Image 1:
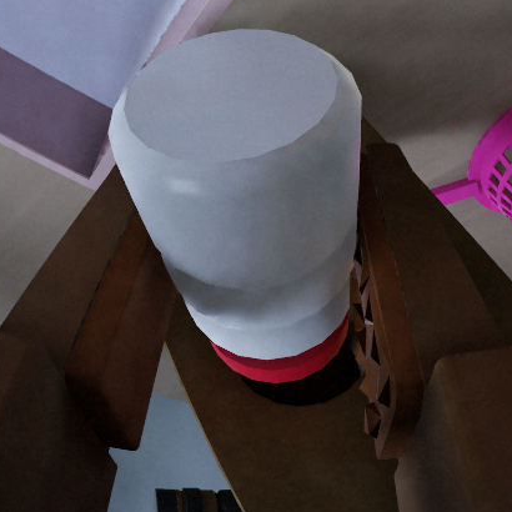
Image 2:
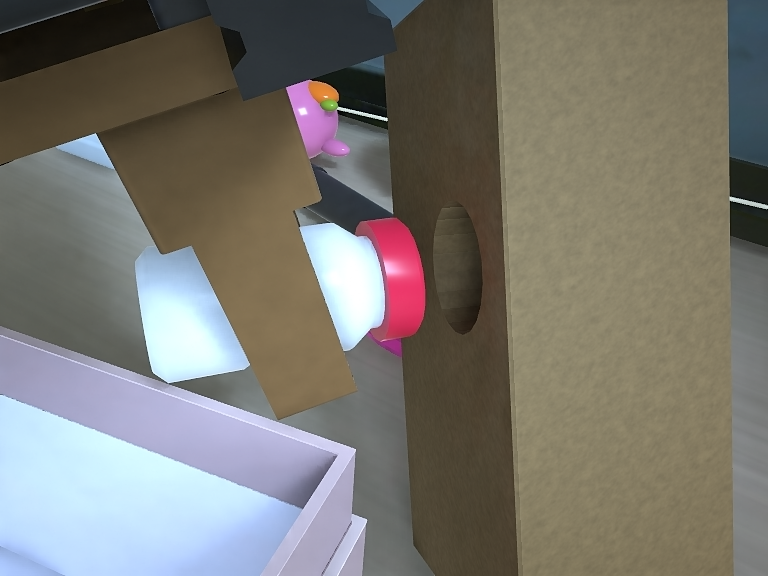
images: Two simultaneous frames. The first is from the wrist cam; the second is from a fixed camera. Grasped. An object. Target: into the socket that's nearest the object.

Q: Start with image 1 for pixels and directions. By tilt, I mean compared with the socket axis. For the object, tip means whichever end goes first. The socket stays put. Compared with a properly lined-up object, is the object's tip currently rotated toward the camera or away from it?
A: The tip is rotated 3° toward the camera.

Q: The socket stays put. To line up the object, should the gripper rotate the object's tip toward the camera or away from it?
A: Rotate the tip 3° away from the camera.

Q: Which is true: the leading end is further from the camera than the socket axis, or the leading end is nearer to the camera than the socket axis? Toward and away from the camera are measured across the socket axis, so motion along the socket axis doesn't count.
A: nearer

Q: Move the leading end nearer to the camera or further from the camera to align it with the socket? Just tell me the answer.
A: further

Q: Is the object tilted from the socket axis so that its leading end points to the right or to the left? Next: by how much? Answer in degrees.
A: right, 3 degrees

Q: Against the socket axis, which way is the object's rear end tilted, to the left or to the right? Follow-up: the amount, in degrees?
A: left, 3 degrees

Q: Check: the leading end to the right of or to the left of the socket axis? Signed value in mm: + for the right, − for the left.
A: -3.1

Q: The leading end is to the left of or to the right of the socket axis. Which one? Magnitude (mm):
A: left, 3.1 mm
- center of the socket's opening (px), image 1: (299, 337)
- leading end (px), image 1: (278, 320)
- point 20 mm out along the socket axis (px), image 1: (298, 286)
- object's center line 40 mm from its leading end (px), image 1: (235, 120)
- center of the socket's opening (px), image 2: (455, 267)
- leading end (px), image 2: (405, 276)
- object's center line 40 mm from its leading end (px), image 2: (170, 312)
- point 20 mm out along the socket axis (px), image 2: (349, 277)
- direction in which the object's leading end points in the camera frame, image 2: [0.95, -0.15, 0.28]
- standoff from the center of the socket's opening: 10.6 mm
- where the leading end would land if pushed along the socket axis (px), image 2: (462, 271)
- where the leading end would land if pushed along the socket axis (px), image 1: (281, 343)

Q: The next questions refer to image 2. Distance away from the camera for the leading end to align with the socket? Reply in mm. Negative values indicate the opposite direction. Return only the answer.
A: 3.2

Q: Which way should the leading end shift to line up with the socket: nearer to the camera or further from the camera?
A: further
